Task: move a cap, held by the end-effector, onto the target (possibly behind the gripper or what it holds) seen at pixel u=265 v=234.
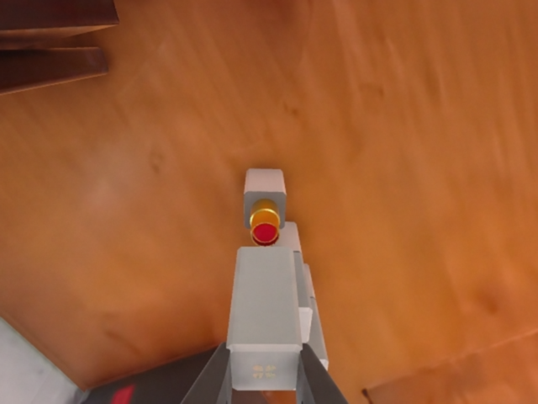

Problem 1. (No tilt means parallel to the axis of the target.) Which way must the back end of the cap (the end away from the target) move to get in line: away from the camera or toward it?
Toward it
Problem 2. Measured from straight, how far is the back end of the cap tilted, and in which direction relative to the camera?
6°, away from the camera
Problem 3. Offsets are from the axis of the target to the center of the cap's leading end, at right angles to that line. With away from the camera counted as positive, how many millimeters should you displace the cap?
-2 mm
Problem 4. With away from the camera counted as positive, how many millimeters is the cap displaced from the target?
2 mm
